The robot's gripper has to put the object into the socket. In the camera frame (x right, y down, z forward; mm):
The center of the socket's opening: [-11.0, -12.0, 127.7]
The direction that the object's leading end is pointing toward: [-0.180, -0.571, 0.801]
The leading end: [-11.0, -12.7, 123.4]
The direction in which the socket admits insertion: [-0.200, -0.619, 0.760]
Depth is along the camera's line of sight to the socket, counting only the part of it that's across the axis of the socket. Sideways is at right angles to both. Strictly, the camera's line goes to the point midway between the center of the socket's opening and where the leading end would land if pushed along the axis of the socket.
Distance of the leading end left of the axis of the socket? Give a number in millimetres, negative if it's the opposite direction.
0.1

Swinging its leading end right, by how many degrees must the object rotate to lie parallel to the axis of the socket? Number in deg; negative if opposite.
-1

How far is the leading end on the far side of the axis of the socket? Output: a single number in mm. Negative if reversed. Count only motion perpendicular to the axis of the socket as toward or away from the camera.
-3.2

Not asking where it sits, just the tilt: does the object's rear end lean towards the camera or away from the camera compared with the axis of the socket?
Towards
